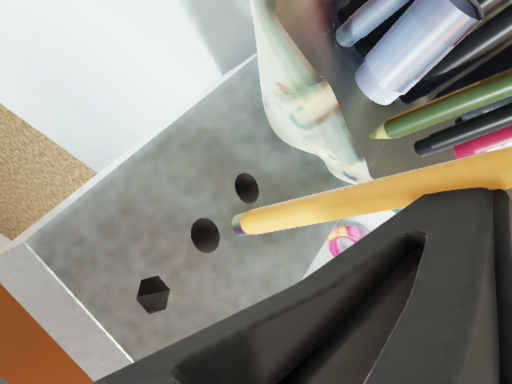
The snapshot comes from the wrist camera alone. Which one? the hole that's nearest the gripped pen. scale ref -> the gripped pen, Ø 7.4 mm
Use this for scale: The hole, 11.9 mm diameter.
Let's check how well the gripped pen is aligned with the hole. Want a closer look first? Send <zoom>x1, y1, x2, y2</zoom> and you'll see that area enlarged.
<zoom>140, 160, 310, 330</zoom>
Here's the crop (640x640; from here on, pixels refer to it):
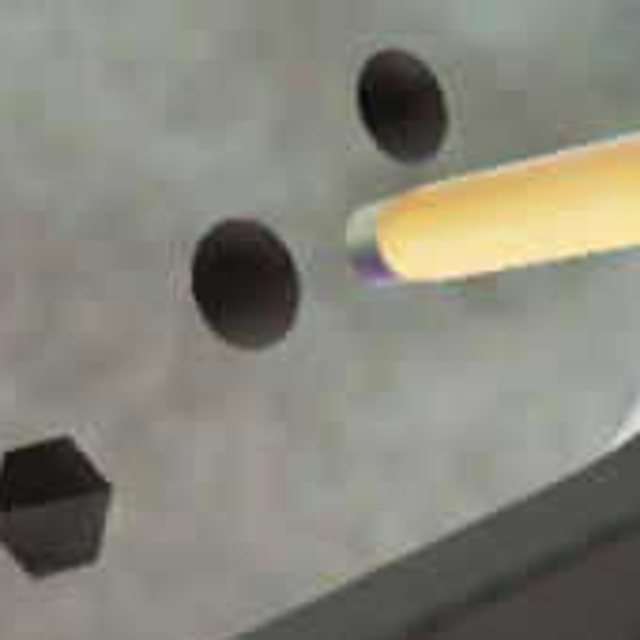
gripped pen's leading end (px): [368, 246]
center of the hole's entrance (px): [247, 283]
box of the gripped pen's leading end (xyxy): [336, 206, 399, 286]
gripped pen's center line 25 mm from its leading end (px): [577, 201]
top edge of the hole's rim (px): [226, 219]
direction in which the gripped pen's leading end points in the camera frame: [-0.63, 0.18, 0.76]
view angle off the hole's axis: 38°
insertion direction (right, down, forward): [-0.67, 0.25, 0.70]
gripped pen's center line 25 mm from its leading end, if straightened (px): [588, 175]
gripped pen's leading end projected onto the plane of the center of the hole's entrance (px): [240, 287]

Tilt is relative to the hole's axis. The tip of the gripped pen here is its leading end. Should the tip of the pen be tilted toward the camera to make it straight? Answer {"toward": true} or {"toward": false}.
{"toward": true}

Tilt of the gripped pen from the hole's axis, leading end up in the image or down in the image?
up
